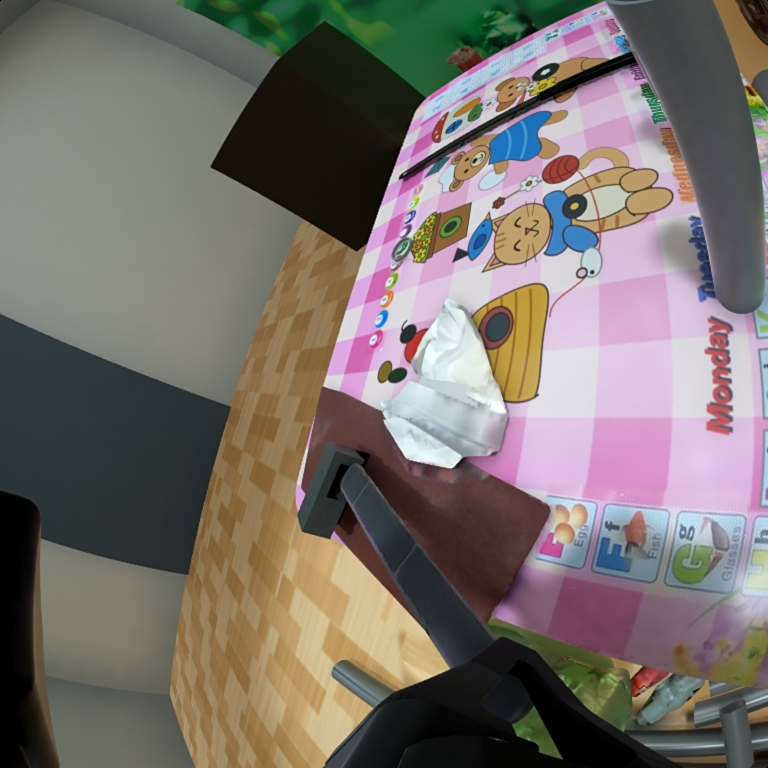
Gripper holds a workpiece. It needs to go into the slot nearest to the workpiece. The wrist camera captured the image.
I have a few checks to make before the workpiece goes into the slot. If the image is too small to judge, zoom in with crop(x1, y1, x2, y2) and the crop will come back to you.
crop(270, 410, 390, 530)
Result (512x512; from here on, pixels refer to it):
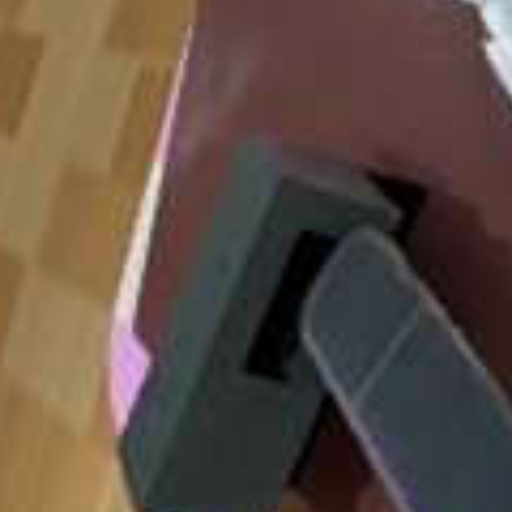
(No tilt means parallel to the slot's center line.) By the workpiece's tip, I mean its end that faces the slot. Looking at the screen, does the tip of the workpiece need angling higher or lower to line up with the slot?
Lower
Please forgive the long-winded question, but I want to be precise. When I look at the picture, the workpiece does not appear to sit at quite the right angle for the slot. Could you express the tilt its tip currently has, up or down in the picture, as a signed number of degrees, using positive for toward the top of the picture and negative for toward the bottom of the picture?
+5°
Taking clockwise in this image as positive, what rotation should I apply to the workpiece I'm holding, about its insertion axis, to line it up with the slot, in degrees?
-10°
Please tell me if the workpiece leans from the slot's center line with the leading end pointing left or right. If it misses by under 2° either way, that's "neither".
neither
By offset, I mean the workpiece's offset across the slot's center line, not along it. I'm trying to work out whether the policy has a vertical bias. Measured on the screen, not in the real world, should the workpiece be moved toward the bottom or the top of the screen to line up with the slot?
Bottom
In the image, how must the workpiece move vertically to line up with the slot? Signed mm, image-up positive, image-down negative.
-6.6 mm
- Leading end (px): (333,266)
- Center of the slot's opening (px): (296,308)
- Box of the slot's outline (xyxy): [240, 227, 353, 386]
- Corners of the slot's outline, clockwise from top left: (301,227), (353,244), (292,386), (240,371)
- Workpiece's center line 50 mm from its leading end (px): (437,429)
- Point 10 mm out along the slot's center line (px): (311,332)
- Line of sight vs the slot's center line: 25°
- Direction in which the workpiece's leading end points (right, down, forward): [-0.34, -0.20, 0.92]
